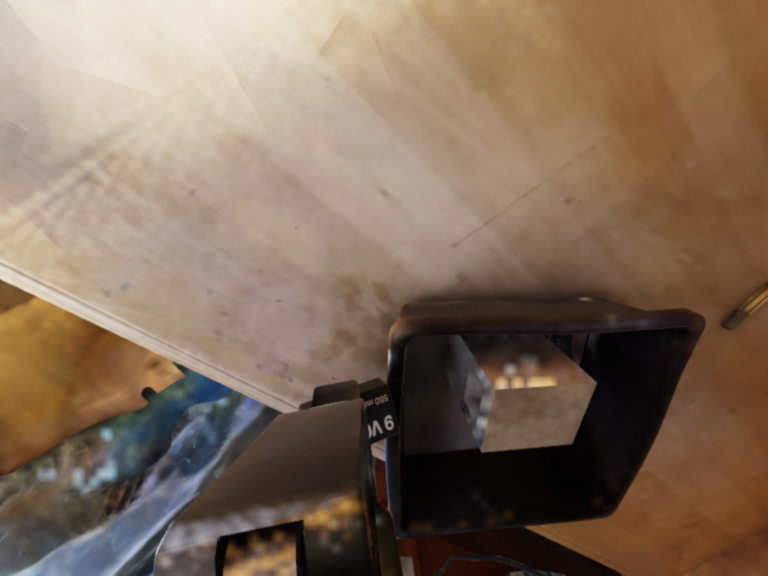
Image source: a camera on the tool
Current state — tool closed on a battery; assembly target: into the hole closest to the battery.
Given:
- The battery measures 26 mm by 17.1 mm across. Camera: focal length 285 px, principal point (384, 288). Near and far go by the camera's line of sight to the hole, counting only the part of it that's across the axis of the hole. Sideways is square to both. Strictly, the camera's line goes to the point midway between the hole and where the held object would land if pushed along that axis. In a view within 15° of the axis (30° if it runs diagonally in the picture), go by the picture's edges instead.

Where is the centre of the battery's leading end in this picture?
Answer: (389, 403)

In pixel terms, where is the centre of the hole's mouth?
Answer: (473, 393)

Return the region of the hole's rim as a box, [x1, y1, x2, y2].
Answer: [463, 362, 484, 424]

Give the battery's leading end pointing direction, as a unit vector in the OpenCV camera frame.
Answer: [0.93, -0.22, 0.31]

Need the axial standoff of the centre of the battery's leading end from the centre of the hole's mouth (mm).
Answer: 46

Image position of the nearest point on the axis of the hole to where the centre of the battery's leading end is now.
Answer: (389, 398)

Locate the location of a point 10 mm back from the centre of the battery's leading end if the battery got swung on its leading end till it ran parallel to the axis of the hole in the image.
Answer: (371, 404)

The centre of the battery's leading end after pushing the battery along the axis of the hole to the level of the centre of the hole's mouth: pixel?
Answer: (472, 397)

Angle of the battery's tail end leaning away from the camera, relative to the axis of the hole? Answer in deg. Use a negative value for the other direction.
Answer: -7

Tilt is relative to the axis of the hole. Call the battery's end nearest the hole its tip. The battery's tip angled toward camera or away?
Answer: away

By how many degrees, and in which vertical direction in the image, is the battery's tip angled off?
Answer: 15° up

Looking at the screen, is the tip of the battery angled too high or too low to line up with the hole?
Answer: Too high

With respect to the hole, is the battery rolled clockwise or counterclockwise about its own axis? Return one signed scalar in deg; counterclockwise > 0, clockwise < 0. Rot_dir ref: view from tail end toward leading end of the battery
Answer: 24

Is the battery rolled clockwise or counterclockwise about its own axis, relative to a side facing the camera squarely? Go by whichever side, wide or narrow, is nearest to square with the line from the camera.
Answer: Clockwise

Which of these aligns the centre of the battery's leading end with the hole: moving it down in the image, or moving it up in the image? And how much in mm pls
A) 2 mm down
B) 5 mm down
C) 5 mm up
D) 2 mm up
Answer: D

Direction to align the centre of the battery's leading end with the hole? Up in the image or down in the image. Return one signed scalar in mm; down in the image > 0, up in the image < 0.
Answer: -2

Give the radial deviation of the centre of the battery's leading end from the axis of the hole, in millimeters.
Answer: 3
